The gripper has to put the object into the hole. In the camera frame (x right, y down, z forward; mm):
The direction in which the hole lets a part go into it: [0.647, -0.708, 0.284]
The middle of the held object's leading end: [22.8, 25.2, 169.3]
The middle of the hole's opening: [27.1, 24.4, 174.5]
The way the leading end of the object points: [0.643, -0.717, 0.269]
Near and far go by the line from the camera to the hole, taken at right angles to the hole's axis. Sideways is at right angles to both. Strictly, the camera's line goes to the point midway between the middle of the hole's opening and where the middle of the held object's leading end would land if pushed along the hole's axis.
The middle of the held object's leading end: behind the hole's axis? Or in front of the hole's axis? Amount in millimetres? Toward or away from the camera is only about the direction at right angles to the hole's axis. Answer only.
in front, 4.5 mm
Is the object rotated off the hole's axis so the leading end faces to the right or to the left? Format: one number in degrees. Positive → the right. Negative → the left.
-0.3
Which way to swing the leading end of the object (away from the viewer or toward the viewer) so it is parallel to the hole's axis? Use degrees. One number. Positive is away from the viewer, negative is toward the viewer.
1.0
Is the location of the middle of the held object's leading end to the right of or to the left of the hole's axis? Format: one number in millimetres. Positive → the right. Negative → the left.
-1.7
